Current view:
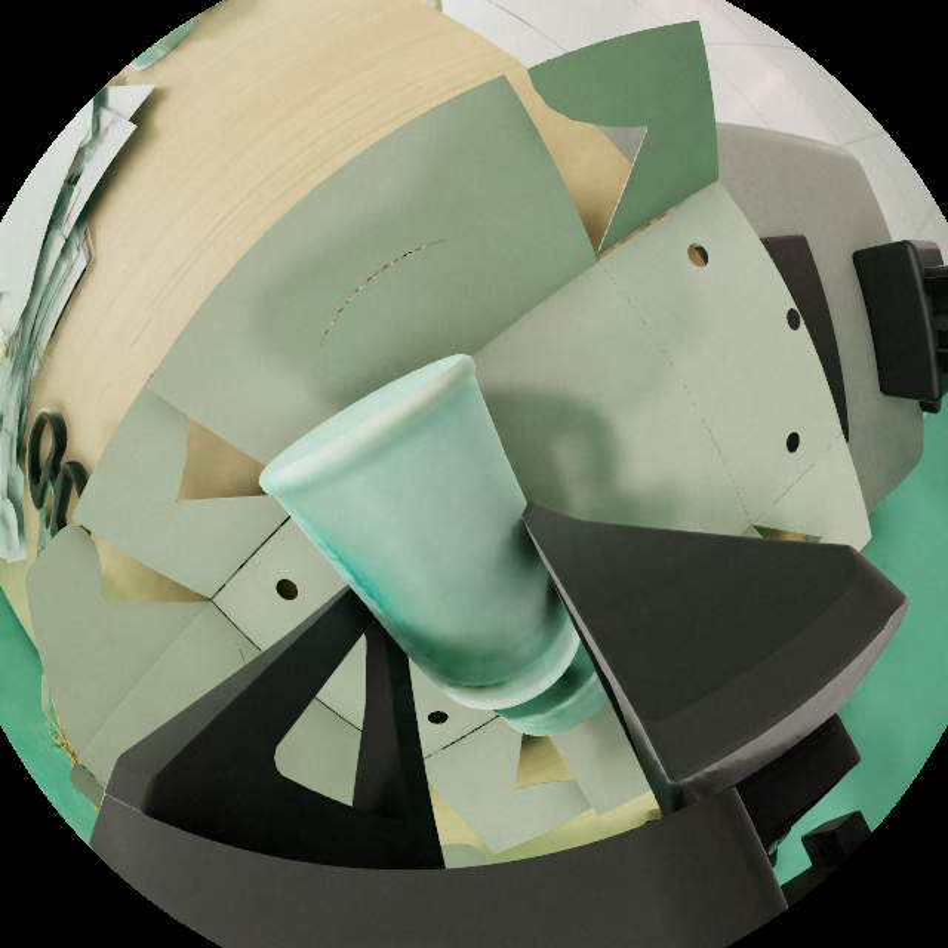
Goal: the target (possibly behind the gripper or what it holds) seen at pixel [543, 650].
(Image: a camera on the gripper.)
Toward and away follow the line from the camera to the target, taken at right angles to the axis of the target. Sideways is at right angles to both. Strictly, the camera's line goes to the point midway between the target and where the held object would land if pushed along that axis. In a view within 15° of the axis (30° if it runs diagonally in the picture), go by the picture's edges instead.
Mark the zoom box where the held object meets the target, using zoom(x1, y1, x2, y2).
zoom(250, 280, 810, 840)
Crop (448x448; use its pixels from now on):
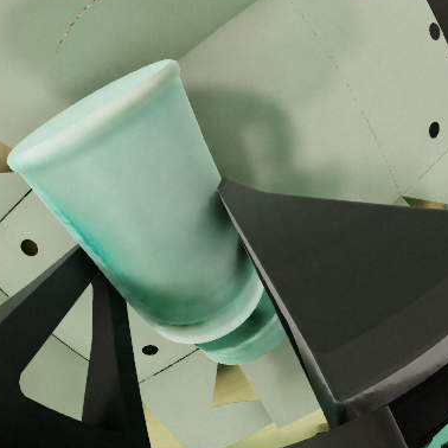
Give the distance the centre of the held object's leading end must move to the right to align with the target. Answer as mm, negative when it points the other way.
6.1
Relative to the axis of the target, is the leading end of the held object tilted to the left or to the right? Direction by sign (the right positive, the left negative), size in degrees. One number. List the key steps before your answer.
Leading end at [203, 288]
50 mm back along its center line: [134, 184]
If it were straight, that would be at [108, 191]
The difference has a component of 24.5 px to the right
At about 3.3 px/mm, that's 24.5 / 3.3 = 7.4 mm
Its back end leans asin(7.4 / 50) = 9° that way, so its leading end points to the left
=> -9
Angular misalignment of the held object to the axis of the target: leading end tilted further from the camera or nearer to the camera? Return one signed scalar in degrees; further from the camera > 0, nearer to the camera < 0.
14
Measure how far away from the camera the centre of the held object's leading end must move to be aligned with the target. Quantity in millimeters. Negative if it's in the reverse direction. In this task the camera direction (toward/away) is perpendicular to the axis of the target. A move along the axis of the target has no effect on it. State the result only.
2.4
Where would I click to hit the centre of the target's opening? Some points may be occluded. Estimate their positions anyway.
[234, 296]
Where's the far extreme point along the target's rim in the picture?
[211, 275]
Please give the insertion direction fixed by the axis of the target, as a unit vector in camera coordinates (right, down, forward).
[0.63, 0.75, 0.19]
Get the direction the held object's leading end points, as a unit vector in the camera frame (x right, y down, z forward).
[0.43, 0.82, 0.38]
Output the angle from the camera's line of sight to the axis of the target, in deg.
51
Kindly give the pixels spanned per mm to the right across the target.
2.5
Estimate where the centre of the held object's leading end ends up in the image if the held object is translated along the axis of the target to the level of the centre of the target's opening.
[226, 309]
